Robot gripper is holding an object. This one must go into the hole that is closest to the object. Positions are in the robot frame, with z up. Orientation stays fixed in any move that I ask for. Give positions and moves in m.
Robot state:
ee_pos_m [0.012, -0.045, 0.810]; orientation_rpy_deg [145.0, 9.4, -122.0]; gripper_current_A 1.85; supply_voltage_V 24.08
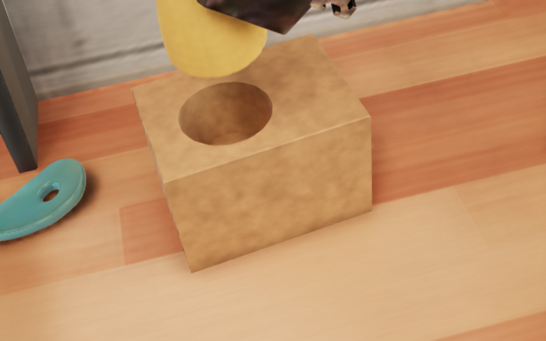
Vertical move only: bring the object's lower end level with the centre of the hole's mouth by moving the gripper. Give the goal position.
[0.012, -0.045, 0.778]

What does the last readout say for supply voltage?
24.08 V

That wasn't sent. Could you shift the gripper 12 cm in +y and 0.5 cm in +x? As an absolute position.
[0.017, 0.075, 0.810]
